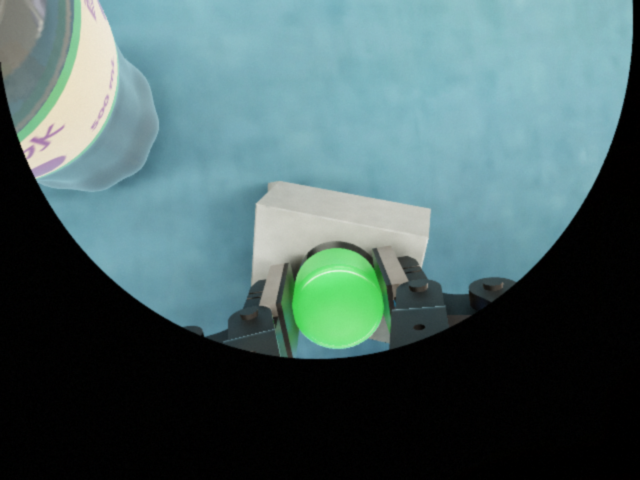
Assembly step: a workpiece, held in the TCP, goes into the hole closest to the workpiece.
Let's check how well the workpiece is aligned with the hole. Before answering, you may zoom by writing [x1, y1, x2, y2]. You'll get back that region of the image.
[250, 190, 400, 340]
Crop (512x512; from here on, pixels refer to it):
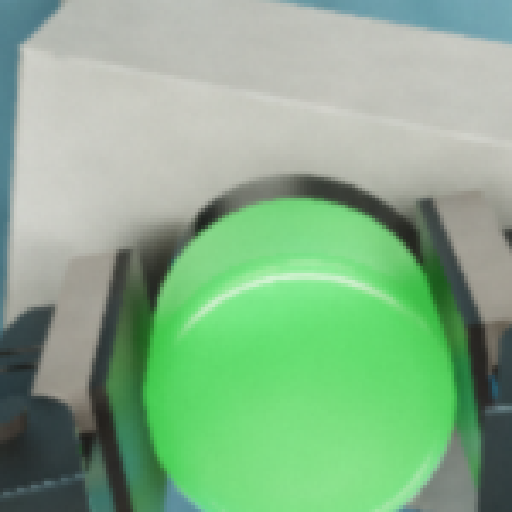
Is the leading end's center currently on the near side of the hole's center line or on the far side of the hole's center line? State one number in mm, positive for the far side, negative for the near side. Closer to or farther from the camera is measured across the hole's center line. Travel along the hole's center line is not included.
0
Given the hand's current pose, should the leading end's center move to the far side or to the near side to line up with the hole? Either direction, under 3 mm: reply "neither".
neither
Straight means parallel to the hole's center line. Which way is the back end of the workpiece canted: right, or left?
It's canted right.
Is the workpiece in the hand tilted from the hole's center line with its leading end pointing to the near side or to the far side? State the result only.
Far side
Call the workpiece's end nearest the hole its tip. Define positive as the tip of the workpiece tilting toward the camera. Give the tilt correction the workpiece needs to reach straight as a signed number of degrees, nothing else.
11
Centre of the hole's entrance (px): (306, 306)
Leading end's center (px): (295, 334)
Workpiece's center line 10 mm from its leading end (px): (298, 371)
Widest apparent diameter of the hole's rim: 288 px
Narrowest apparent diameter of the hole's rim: 248 px
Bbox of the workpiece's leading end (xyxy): [154, 198, 437, 462]
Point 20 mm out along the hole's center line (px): (268, 399)
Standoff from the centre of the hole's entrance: 7 mm
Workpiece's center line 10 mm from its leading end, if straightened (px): (276, 381)
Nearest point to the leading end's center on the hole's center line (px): (294, 335)
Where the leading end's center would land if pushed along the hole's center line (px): (307, 305)
